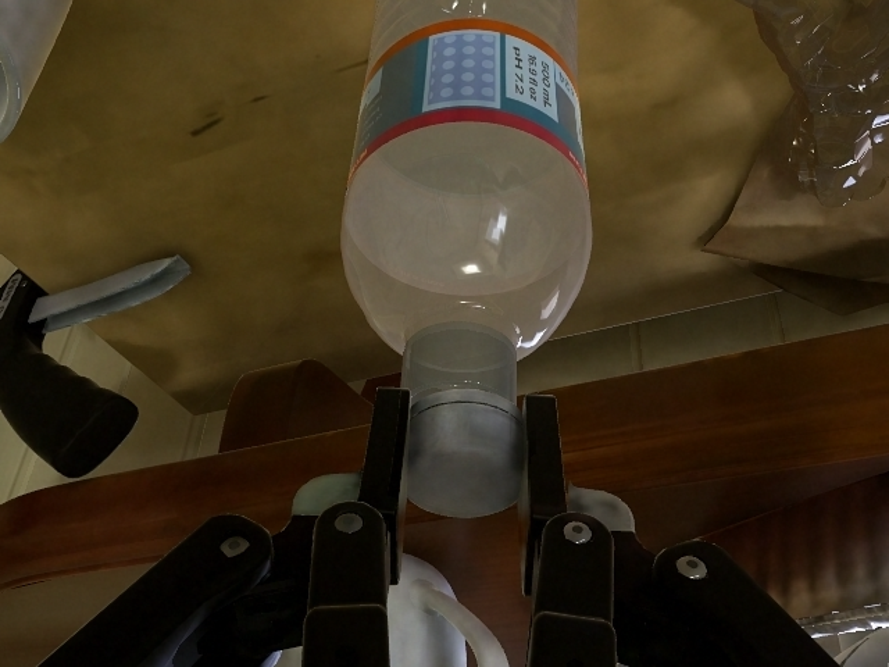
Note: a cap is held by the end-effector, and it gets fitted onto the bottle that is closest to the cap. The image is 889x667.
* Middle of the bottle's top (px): (457, 414)
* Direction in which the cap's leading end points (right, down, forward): [0.03, -0.73, 0.69]
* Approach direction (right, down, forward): [0.05, -0.80, 0.60]
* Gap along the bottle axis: 5 mm
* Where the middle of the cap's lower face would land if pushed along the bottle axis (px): (465, 408)
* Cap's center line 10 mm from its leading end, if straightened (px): (462, 468)
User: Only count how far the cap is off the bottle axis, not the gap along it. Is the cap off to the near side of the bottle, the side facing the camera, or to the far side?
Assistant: near
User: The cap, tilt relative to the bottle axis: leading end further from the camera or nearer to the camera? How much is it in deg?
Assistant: Further, 6 deg
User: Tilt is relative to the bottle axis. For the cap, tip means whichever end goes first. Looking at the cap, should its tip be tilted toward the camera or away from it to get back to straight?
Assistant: toward
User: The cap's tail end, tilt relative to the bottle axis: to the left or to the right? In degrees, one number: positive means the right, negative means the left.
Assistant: 1
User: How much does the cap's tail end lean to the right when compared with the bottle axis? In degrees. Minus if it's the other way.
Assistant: 1
